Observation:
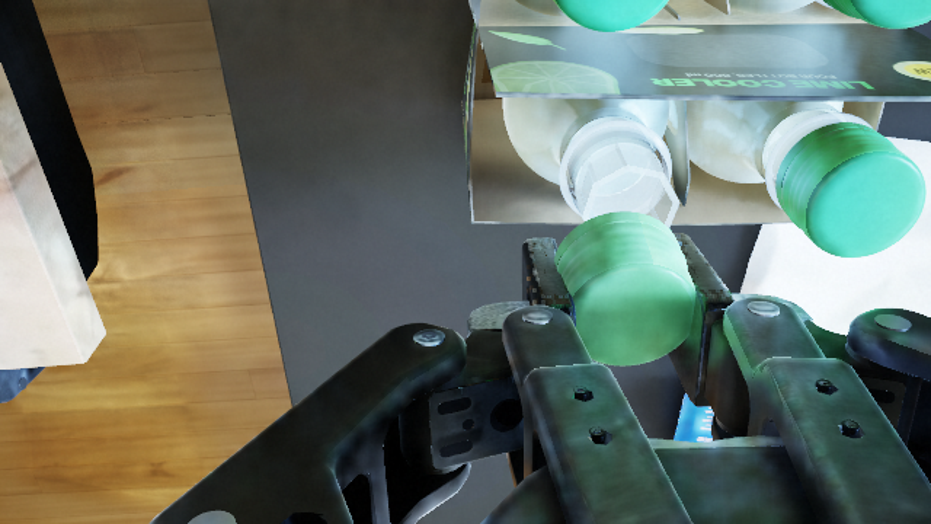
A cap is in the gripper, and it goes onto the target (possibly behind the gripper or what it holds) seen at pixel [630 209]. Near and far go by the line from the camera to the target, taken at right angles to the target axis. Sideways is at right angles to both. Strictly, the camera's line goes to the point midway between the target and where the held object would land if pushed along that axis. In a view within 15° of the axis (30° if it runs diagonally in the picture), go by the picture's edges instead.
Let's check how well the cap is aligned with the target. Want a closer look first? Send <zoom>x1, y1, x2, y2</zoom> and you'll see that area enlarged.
<zoom>500, 110, 740, 350</zoom>
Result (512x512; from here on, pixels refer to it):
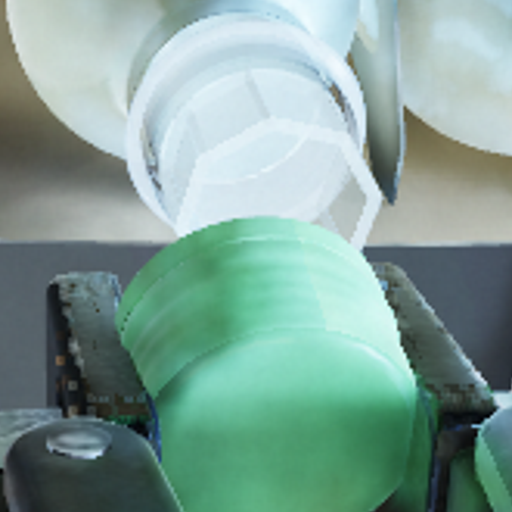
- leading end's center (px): (246, 330)
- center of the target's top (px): (277, 212)
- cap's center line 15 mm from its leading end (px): (275, 431)
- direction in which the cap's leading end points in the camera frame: [-0.01, -0.58, 0.81]
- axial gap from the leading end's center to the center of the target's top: 12.9 mm
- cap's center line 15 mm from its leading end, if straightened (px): (276, 415)
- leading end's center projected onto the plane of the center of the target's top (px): (225, 268)

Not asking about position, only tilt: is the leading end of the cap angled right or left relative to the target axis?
right

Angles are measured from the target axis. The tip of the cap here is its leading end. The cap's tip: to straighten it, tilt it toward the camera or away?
Away, by 6.1°.

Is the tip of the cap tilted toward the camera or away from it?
toward

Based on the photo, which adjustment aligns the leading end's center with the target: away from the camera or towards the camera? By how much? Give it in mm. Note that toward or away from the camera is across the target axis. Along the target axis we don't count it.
towards, 3.9 mm

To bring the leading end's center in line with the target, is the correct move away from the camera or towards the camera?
towards

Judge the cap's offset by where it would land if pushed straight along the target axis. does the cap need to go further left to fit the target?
no

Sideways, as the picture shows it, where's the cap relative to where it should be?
Too far left
